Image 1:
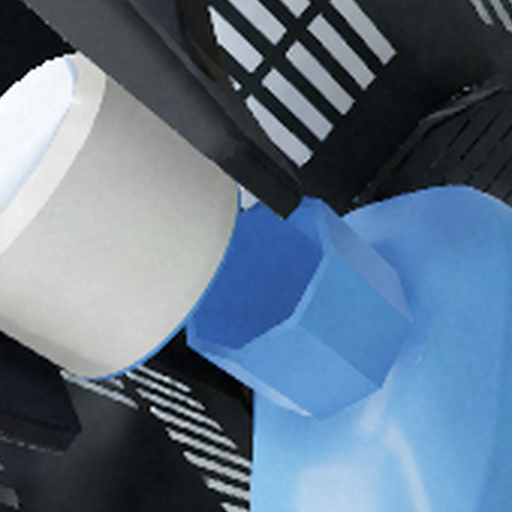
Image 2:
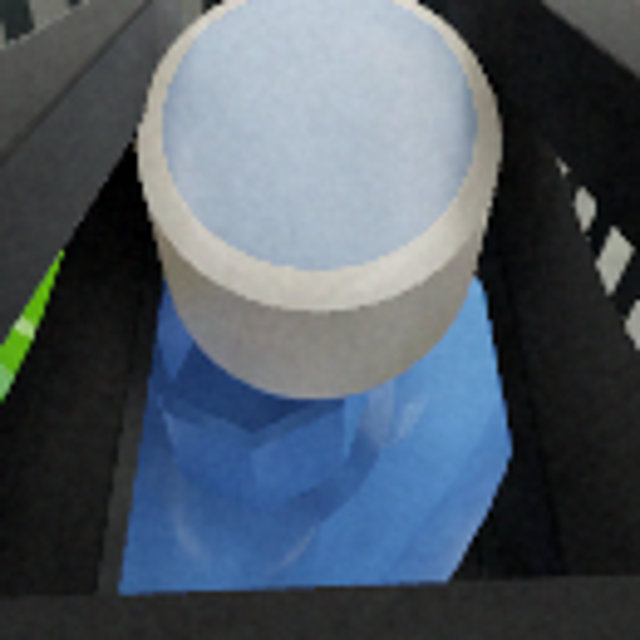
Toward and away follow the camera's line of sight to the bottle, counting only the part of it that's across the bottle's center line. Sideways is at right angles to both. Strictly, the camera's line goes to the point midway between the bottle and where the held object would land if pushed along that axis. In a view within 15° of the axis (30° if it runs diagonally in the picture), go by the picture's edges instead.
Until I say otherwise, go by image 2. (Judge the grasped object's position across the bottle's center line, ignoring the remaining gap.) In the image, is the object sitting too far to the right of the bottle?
Yes
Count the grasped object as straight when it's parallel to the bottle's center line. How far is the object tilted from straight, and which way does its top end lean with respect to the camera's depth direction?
3 degrees, top end toward the camera
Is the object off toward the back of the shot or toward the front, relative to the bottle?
Toward the back
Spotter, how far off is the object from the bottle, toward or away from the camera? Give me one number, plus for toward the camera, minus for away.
-1.3 mm
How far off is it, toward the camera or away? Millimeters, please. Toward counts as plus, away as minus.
-1.3 mm
